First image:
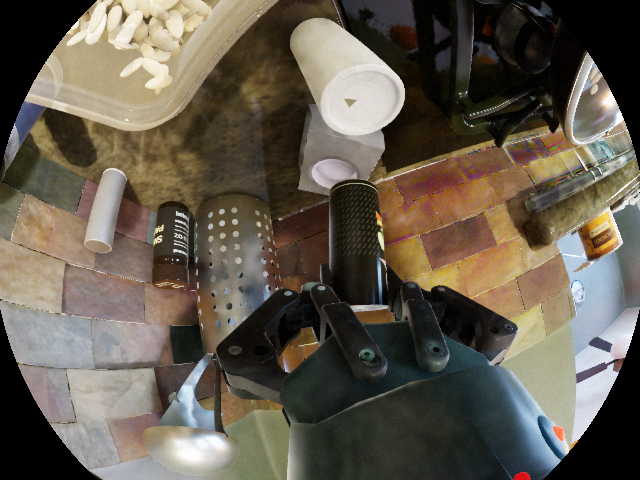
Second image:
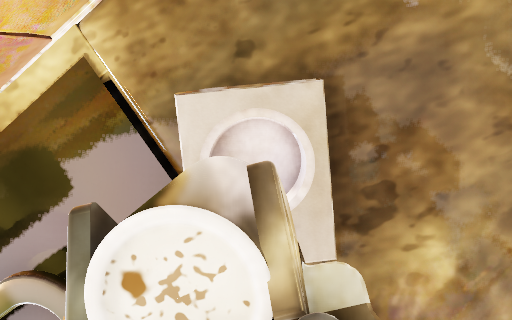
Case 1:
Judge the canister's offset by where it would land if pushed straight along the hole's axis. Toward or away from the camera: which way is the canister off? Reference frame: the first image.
Toward the camera
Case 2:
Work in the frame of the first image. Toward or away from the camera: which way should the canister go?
Away from the camera
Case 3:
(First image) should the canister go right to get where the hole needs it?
no
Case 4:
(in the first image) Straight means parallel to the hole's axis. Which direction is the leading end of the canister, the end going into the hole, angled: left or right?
left
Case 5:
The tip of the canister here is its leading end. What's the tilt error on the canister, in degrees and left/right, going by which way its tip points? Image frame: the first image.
7° left
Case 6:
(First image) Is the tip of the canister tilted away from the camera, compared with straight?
No
